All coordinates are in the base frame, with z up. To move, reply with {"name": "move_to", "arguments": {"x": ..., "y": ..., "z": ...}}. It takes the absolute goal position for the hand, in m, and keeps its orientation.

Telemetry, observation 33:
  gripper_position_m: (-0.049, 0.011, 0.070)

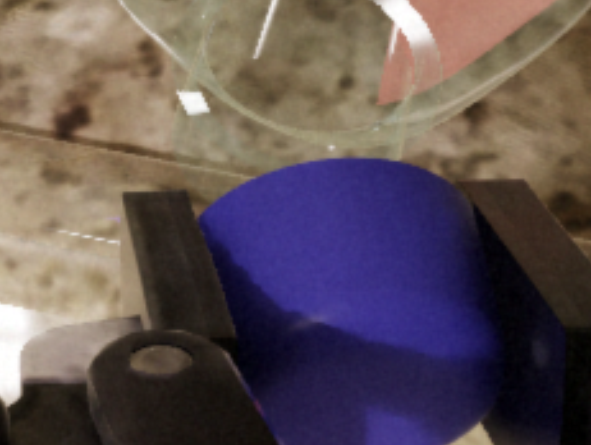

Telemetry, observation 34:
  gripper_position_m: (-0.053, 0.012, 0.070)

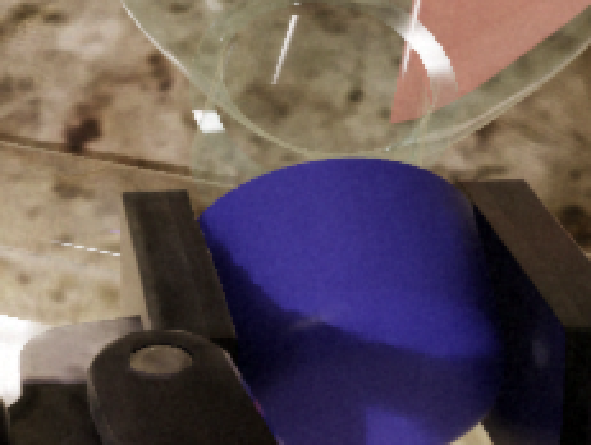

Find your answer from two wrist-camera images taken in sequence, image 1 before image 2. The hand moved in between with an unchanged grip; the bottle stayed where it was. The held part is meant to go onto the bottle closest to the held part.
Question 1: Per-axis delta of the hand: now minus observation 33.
(-0.004, 0.001, 0.000)
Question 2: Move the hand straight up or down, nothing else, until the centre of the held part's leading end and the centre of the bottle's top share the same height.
{"name": "move_to", "arguments": {"x": -0.053, "y": 0.012, "z": 0.057}}
